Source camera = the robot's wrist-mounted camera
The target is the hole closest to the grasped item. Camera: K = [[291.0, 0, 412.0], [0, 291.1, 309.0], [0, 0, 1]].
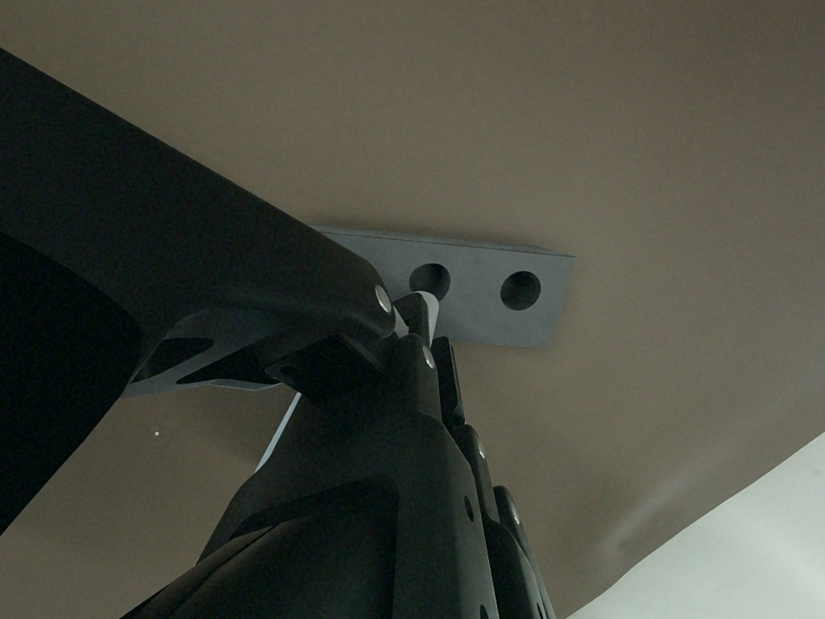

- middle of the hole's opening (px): [430, 283]
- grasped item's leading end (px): [420, 307]
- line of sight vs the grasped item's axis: 29.4°
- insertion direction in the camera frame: [-0.06, -0.33, 0.94]
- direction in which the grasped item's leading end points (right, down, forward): [0.16, -0.48, 0.86]
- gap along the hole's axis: 3.4 mm
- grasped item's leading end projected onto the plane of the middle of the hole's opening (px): [419, 304]

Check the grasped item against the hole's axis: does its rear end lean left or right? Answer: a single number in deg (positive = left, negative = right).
15.0

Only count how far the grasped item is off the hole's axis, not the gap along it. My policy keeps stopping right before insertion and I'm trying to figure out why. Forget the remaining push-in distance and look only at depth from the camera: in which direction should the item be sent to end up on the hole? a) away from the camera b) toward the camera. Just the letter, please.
b

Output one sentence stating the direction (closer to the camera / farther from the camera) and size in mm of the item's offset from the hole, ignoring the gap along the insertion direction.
The item is 7.5 mm farther from the camera.
